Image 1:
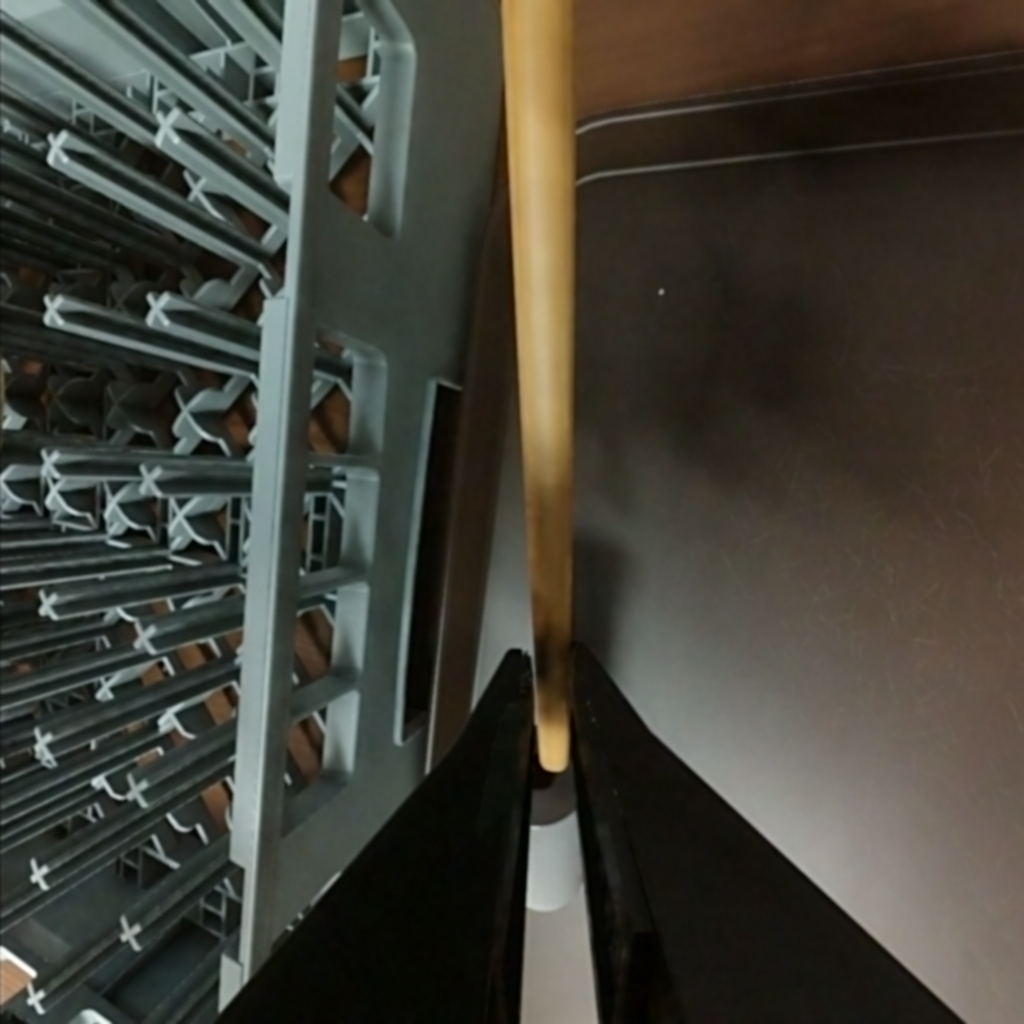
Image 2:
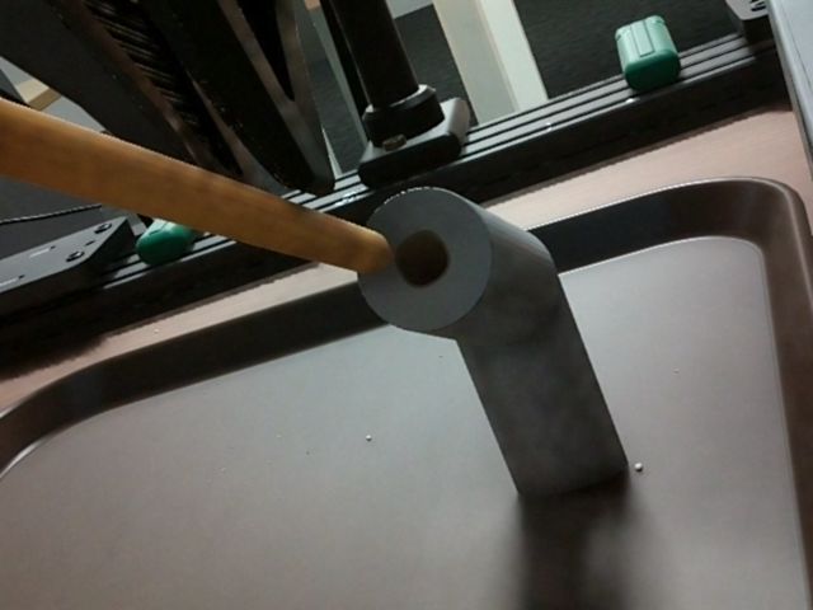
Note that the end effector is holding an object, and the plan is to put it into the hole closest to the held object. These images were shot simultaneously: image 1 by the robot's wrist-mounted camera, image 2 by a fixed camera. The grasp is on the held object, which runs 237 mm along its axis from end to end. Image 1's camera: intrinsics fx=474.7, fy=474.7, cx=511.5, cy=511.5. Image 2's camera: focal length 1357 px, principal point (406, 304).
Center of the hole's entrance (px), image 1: (537, 771)
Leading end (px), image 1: (554, 759)
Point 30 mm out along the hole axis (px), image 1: (532, 700)
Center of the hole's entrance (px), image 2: (422, 259)
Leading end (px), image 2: (375, 254)
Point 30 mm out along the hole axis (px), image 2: (363, 238)
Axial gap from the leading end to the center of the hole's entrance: 11 mm
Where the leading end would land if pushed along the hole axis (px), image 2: (395, 261)
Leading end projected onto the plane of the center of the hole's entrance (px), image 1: (555, 781)
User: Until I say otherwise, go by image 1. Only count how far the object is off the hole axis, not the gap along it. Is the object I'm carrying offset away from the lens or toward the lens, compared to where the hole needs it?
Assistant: It's offset toward the lens.
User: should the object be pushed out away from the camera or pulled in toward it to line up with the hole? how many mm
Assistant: pushed out away from the camera, 3 mm
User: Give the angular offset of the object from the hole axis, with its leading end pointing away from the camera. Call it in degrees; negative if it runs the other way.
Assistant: 0
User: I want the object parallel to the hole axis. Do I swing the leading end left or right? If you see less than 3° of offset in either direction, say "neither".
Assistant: neither
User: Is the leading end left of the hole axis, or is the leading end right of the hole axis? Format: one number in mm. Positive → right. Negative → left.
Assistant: 5
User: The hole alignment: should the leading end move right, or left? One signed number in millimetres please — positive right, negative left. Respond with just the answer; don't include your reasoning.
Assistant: -5
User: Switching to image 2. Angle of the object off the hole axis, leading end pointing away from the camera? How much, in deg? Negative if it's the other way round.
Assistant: 0
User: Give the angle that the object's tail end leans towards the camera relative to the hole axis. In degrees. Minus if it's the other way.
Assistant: 0
